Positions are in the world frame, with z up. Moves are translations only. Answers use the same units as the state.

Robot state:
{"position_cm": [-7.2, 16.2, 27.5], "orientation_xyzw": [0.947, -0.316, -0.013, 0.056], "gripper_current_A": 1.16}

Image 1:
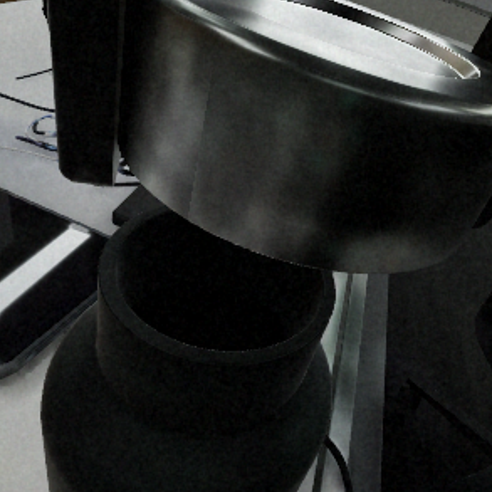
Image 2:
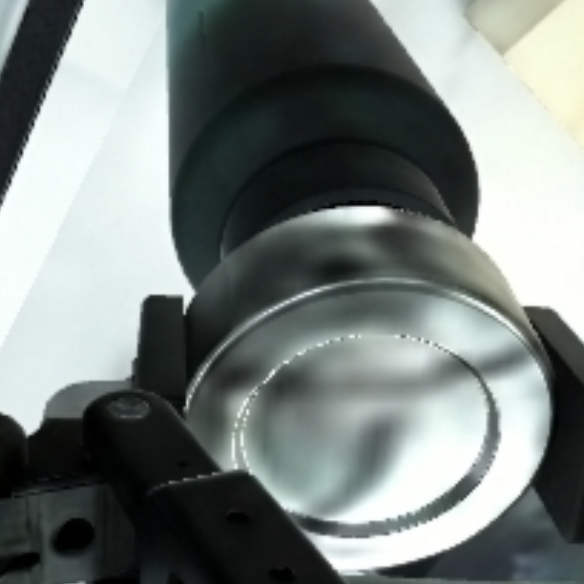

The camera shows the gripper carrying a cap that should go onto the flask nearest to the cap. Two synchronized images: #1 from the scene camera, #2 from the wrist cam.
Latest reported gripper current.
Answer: 1.16 A
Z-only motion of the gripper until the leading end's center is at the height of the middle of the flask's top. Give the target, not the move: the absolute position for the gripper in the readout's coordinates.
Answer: [-7.2, 16.2, 24.4]
